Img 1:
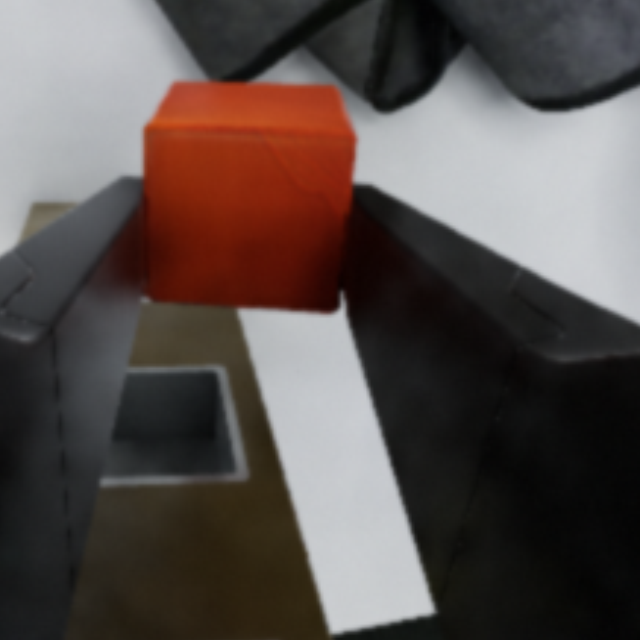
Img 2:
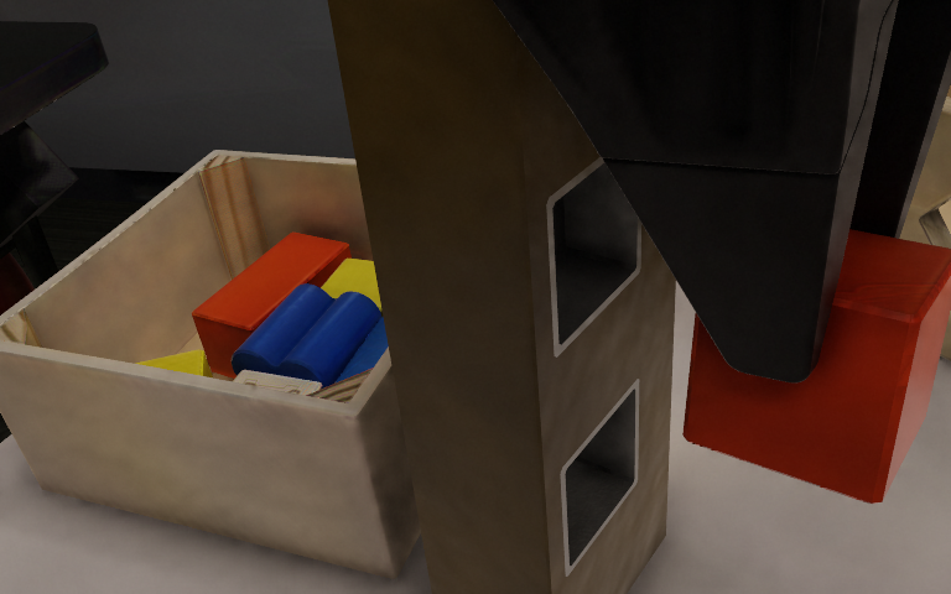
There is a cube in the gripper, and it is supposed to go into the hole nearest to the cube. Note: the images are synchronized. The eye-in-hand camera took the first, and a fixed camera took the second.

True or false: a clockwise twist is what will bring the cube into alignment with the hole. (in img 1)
False
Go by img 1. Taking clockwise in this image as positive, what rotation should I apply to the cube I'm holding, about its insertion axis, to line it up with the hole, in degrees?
-11°
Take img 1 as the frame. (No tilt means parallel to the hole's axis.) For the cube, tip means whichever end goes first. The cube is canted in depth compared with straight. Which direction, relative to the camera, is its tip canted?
Away from the camera
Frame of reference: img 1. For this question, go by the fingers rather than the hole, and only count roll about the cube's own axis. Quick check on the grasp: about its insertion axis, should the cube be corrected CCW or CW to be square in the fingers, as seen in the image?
CCW
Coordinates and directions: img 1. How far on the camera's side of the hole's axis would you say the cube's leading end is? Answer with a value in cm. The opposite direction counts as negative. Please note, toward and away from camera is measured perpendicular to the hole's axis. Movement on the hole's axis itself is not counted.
0.08
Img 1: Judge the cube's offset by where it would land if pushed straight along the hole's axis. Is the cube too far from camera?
No
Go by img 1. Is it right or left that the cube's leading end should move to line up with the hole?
left
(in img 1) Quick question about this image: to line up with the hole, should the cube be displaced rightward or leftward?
It should be displaced leftward.
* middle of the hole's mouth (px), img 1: (143, 419)
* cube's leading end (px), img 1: (243, 267)
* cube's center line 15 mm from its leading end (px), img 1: (247, 185)
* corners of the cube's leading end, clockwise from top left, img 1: (168, 228), (326, 237), (340, 317), (144, 304)
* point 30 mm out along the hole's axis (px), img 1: (142, 275)
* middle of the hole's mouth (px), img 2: (599, 240)
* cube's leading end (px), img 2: (726, 323)
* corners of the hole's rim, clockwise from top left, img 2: (552, 204), (638, 135), (636, 268), (559, 347)
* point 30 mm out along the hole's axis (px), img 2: (752, 279)
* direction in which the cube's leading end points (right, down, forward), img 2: [-0.81, -0.23, 0.54]
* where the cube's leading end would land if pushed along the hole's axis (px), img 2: (550, 272)
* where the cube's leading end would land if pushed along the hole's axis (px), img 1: (236, 424)
